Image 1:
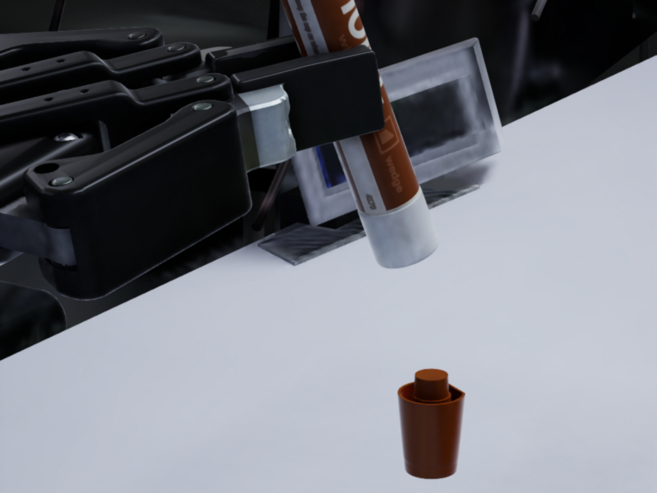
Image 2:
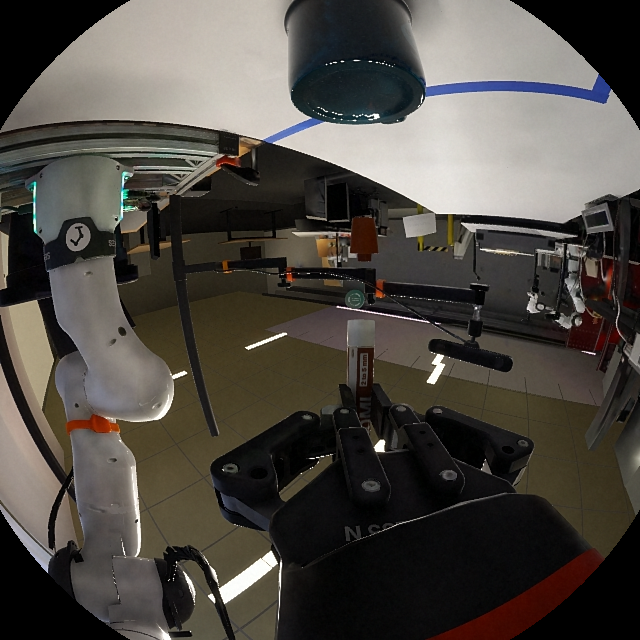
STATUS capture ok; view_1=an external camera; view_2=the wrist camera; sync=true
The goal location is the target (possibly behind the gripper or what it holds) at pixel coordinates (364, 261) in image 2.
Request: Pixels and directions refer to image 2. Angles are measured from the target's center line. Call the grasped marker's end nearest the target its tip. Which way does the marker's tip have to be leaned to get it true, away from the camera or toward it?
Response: Toward

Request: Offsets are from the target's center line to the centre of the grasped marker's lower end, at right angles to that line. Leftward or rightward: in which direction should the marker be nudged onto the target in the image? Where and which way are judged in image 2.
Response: Rightward

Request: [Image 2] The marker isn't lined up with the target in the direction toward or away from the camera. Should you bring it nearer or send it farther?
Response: Farther
